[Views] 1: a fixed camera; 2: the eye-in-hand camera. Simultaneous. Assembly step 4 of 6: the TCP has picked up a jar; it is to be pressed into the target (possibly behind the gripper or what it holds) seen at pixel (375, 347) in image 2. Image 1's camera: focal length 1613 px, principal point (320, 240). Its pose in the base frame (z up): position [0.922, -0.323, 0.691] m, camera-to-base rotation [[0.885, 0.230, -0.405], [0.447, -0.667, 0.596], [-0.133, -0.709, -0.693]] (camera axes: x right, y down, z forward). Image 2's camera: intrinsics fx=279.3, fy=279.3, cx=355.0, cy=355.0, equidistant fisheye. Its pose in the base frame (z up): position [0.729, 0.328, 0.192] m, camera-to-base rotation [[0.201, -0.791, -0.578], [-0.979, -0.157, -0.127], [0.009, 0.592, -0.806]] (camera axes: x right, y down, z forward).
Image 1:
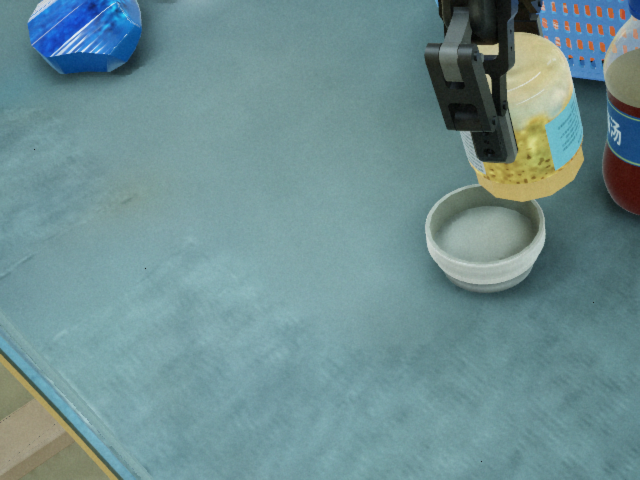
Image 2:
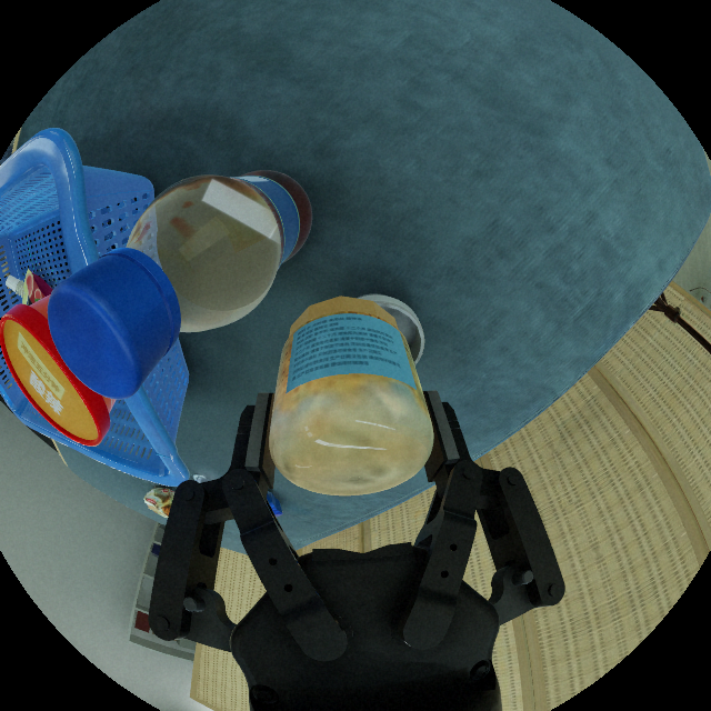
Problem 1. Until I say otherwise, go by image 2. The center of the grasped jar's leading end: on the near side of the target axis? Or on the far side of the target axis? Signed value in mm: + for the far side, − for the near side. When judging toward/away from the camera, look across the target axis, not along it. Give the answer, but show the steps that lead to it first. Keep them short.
Image 2: leading end at (344, 344), target at (375, 347)
Image 1: leading end at (529, 161), target at (484, 223)
Let g be the gap along the axis, d the offset away from image 2's camera, and s the offset to the right in image 2
s ≈ -19.3 mm
In image 2 it looks -3.4 mm out along the axis: 0.57 g + 0.82 d + 0.07 s = -3.4
In image 1 it looks 28.4 mm across the axis (right is positive): -0.98 d - 0.19 s = 28.4
Solving: g = 32.7 mm, d = -25.2 mm
So: -25.2
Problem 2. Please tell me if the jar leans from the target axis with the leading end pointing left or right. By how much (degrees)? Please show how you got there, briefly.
Leading end at (344, 344)
50 mm back along its center line: (350, 420)
If it were straight, that would be at (342, 412)
The difference has a component of 6.6 px right
At about 2.35 px/mm, that's 6.6 / 2.35 = 2.8 mm
Its tail end leans asin(2.8 / 50) = 3° that way, so its leading end points left
So: 3° left
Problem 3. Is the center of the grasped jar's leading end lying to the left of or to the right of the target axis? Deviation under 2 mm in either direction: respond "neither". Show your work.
Leading end at (344, 344), target at (375, 347)
Gap along the axis ≈ 32.2 mm
Pushed straight in, it lands at (345, 317)
Its miss has a component of 28.5 px left
Scale that way ≈ 1.48 px/mm
Offset = 28.5 / 1.48 = 19.3 mm
So: left
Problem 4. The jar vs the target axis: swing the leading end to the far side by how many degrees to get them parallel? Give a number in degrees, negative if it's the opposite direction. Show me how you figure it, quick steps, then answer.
Leading end at (344, 344)
50 mm back along its center line: (350, 420)
If it were straight, that would be at (342, 412)
The difference has a component of 9.7 px to the far side
At about 1.55 px/mm, that's 9.7 / 1.55 = 6.3 mm
Its tail end leans asin(6.3 / 50) = 7° that way, so its leading end points to the near side
So: 7
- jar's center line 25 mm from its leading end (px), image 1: (521, 130)
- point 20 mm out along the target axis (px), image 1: (482, 198)
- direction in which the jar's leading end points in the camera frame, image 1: [0.26, 0.67, 0.69]
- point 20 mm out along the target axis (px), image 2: (378, 364)
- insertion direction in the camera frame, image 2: [-0.01, -0.59, 0.81]
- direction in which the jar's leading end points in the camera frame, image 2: [-0.07, -0.68, 0.73]
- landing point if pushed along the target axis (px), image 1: (531, 202)
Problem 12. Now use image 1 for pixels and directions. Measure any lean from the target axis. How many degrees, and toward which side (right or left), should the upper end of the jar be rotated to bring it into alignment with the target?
8° to the right
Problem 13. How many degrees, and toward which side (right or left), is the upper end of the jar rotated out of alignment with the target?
8° to the left
